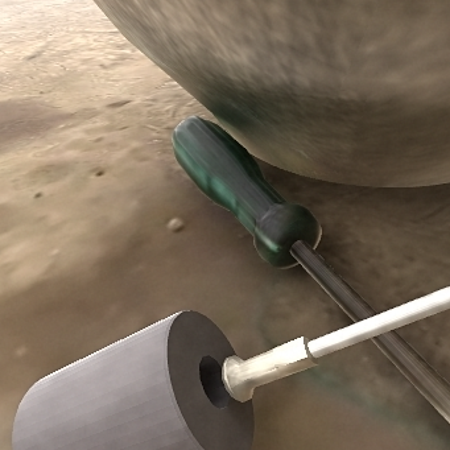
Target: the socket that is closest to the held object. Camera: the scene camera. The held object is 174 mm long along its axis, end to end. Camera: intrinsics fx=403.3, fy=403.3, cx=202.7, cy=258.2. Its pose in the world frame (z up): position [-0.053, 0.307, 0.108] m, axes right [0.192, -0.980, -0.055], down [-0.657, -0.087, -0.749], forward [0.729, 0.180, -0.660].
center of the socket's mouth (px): [214, 381]
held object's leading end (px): [230, 381]
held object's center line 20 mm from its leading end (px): [319, 347]
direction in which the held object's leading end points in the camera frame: [-0.76, 0.45, 0.47]
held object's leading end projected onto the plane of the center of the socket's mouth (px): [225, 383]
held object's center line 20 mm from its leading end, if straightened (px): [323, 346]

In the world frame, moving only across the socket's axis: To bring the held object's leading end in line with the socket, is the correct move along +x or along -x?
-x

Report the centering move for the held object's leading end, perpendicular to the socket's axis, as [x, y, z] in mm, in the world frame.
[-1.9, 1.7, 3.2]

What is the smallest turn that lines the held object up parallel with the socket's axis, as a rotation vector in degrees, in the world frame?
[5, 3, 3]

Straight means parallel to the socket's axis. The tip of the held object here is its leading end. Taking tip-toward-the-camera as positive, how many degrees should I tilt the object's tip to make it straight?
6 degrees

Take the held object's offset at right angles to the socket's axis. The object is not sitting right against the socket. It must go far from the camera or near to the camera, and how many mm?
Near to the camera, by 4.0 mm.
